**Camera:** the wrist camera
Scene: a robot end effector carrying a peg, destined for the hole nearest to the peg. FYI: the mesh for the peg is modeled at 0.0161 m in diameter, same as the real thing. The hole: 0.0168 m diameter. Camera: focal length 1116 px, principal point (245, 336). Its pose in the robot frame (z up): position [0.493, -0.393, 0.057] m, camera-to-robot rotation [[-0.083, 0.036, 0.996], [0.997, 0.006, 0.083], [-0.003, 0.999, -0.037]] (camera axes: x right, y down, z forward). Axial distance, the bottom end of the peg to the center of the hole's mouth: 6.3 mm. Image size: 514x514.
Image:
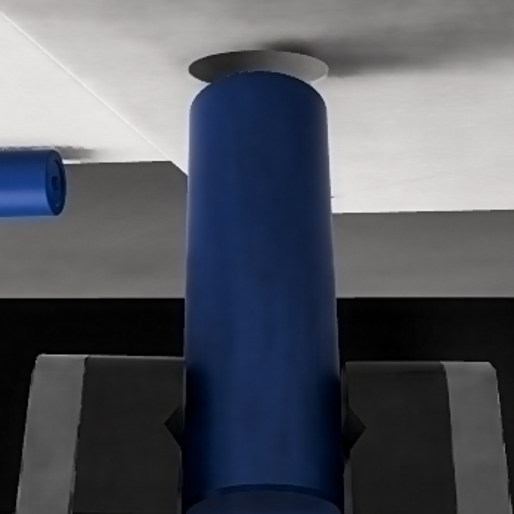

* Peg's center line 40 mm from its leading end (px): (262, 430)
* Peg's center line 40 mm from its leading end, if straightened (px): (257, 455)
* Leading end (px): (258, 113)

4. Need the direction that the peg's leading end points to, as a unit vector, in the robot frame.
[0.42, 0.03, -0.91]
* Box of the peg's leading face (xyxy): [189, 67, 326, 154]
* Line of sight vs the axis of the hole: 75 deg

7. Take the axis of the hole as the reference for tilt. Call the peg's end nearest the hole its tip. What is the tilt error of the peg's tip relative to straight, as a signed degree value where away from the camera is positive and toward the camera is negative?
+25°
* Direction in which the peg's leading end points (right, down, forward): [-0.01, -0.89, 0.45]
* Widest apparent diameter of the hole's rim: 139 px
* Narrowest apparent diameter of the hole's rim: 38 px
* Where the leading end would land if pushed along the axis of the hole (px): (258, 60)

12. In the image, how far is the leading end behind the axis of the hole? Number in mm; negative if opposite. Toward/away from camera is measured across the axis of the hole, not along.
-4.8
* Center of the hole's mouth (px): (258, 71)

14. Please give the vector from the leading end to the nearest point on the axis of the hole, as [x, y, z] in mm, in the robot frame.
[4.8, 0.5, 0.0]
